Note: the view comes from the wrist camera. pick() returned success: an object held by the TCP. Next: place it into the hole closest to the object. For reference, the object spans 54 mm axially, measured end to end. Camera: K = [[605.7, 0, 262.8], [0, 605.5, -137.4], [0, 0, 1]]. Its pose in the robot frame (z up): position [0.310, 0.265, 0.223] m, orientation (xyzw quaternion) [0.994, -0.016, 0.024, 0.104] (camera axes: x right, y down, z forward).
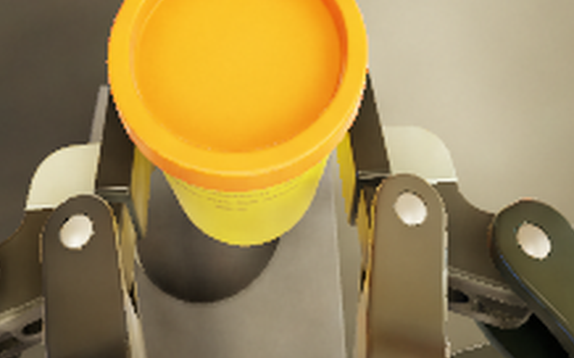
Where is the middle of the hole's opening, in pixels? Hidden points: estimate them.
(206, 203)
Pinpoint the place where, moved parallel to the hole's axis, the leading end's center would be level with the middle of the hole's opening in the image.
(247, 183)
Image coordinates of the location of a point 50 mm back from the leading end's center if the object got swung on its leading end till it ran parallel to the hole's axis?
(242, 67)
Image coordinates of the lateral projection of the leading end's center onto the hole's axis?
(201, 180)
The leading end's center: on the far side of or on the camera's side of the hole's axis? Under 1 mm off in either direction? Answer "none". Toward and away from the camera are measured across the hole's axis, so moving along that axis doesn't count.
far side
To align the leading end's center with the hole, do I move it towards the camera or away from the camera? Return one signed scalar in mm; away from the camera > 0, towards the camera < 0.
-3
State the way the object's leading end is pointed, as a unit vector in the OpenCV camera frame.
[0.01, 0.76, 0.65]
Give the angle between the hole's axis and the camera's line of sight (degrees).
16°
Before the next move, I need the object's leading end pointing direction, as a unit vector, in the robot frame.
[0.01, -0.88, -0.48]
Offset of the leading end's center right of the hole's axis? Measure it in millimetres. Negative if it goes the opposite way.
11
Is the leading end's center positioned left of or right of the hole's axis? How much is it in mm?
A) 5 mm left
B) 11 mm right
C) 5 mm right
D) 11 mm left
B
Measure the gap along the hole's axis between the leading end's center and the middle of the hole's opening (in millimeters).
19 mm
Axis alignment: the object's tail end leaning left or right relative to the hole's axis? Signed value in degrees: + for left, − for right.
0
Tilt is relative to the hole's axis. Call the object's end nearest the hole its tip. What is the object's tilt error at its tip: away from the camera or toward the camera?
The tip is off by 5° toward the camera.
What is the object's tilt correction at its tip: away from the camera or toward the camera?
The tip needs 5° away from the camera.
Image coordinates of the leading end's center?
(246, 159)
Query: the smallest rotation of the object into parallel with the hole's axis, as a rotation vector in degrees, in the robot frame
[5, 0, -1]
